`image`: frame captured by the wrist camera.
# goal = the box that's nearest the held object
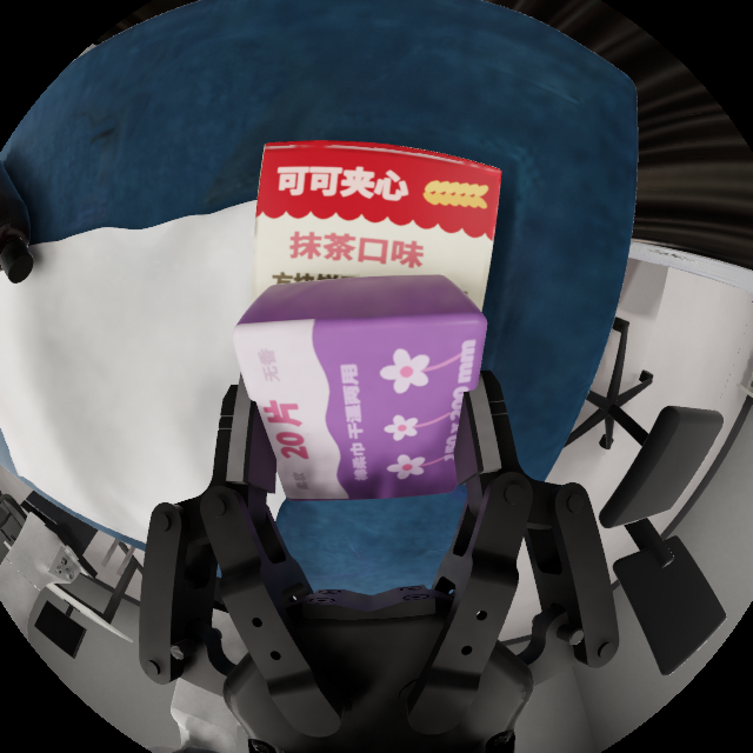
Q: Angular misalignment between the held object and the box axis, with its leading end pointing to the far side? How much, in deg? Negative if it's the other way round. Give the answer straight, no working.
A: -7

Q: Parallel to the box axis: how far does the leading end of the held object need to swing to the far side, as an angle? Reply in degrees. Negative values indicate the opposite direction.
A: 7

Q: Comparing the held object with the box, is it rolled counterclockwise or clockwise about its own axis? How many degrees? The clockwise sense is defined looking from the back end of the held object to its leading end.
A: 9 deg counterclockwise

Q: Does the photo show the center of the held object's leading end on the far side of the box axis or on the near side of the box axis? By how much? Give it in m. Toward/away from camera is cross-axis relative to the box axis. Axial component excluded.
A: 0.016 m to the far side

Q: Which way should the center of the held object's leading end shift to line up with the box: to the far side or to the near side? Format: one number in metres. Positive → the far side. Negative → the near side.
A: -0.016

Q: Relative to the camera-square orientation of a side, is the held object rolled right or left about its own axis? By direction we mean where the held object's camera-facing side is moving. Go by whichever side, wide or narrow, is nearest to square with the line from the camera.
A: left

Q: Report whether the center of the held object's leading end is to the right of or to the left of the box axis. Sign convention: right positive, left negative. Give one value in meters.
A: -0.001

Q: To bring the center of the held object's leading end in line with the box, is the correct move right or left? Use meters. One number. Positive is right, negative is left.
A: 0.001

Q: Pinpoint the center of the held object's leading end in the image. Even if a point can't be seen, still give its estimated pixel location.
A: (360, 365)

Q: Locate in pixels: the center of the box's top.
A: (365, 325)

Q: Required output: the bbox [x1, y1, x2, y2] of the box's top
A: [261, 141, 506, 469]

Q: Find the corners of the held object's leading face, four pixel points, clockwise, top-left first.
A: (263, 285), (447, 273), (435, 426), (297, 433)

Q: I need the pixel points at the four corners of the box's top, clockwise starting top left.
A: (261, 141), (506, 170), (442, 469), (261, 453)

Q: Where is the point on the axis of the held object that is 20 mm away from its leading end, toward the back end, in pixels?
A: (359, 393)

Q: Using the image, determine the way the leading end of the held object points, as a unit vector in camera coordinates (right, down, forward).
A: [-0.03, -0.54, 0.84]

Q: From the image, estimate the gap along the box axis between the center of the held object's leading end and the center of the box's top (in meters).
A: 0.006

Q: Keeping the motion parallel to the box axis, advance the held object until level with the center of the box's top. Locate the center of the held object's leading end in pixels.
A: (360, 359)
